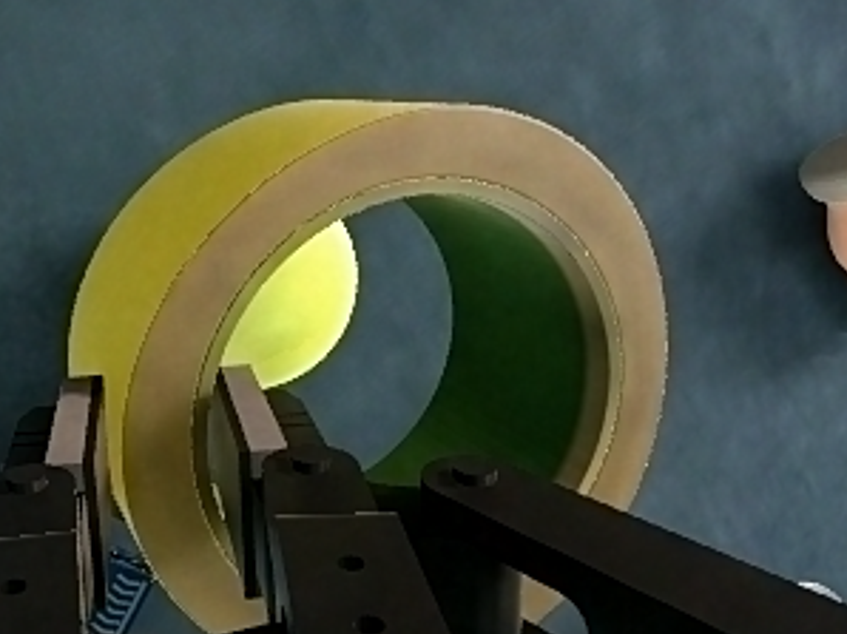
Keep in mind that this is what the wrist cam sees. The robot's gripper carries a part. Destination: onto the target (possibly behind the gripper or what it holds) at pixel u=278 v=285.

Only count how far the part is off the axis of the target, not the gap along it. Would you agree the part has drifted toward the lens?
Yes

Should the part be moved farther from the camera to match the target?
Yes

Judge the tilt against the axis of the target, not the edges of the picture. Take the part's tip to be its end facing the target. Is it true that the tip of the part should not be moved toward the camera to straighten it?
Yes

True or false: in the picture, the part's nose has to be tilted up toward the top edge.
False

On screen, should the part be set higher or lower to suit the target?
higher

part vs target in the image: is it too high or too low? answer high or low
low
